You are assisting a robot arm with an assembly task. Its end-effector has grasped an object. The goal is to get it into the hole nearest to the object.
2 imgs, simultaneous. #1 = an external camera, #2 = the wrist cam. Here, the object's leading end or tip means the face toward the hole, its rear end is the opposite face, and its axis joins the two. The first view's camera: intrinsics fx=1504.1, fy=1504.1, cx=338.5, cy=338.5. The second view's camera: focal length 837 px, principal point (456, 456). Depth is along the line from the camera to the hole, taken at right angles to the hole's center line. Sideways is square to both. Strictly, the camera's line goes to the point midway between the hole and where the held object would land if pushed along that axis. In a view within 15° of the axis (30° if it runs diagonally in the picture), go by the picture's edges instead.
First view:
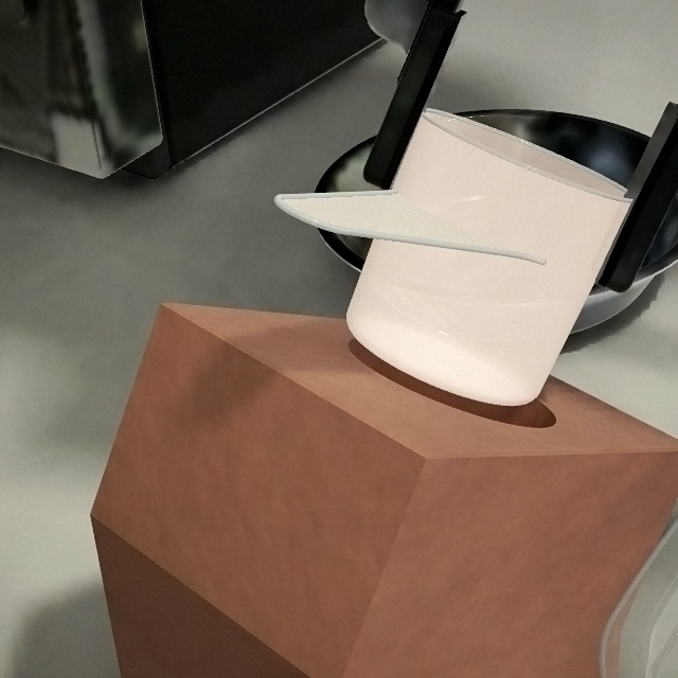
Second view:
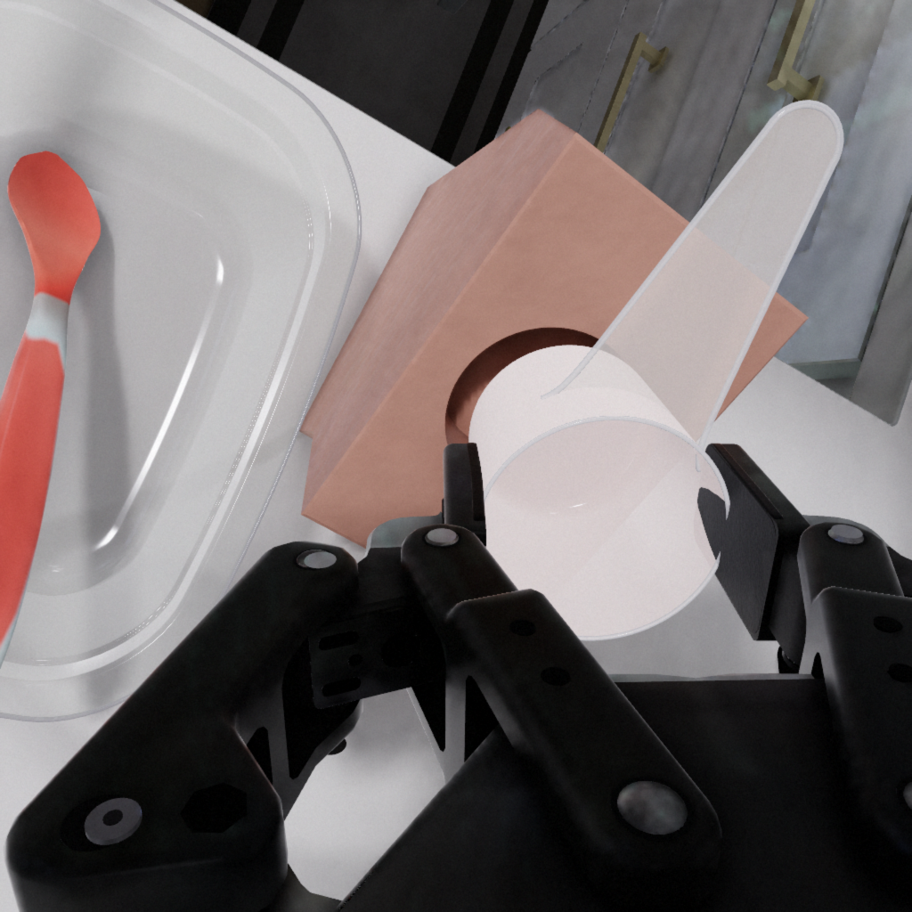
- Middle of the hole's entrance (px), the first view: (452, 380)
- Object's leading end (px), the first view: (438, 363)
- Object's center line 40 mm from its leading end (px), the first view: (512, 189)
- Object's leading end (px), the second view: (561, 431)
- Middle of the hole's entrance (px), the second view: (543, 421)
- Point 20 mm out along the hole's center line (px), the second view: (559, 461)
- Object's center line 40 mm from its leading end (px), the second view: (593, 514)
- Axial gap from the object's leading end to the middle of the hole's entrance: 2.3 mm
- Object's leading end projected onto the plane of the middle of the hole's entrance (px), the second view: (559, 426)
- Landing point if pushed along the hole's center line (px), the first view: (434, 372)
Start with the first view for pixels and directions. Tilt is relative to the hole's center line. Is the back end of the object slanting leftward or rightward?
It slants rightward.
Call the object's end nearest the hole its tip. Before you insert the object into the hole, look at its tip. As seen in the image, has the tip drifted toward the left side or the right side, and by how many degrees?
The left side, 2 degrees
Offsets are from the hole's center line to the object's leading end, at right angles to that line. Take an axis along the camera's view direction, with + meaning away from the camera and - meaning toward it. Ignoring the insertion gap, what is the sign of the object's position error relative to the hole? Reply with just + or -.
+
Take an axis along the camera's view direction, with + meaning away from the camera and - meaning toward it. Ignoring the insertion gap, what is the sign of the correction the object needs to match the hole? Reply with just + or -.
-
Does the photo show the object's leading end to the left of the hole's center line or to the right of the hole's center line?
Left
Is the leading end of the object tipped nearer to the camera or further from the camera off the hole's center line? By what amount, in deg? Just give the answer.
Further, 2°
